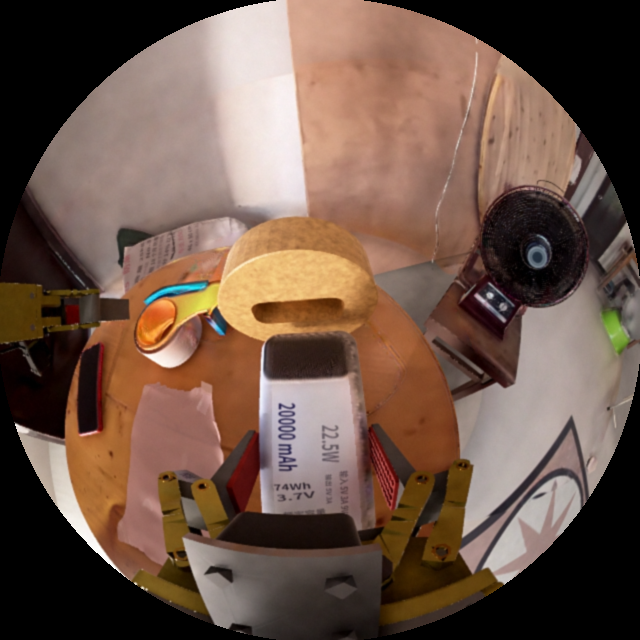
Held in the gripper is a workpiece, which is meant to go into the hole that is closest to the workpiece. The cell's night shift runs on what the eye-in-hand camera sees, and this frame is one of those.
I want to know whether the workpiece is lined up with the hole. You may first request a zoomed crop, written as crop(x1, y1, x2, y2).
crop(110, 290, 460, 640)
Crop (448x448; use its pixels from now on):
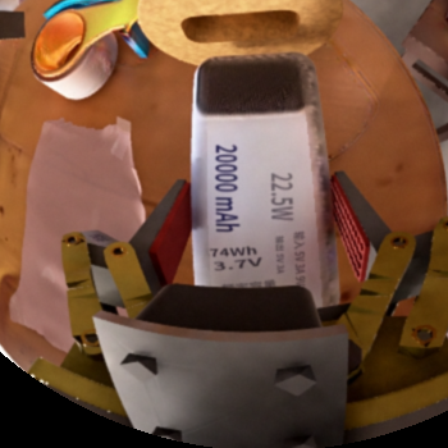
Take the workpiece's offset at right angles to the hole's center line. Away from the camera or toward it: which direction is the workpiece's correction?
Toward the camera.
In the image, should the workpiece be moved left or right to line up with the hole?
Left
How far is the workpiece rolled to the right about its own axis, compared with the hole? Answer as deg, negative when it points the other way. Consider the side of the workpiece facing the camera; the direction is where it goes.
0
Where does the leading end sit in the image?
[254, 60]
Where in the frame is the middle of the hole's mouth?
[240, 27]
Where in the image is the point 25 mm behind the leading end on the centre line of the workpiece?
[256, 99]
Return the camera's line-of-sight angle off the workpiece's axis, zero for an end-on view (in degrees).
63
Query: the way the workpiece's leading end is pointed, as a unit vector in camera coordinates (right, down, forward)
[-0.06, -0.85, 0.52]
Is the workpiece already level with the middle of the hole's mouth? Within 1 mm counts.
No
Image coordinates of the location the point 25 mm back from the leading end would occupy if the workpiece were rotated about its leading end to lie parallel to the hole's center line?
[257, 99]
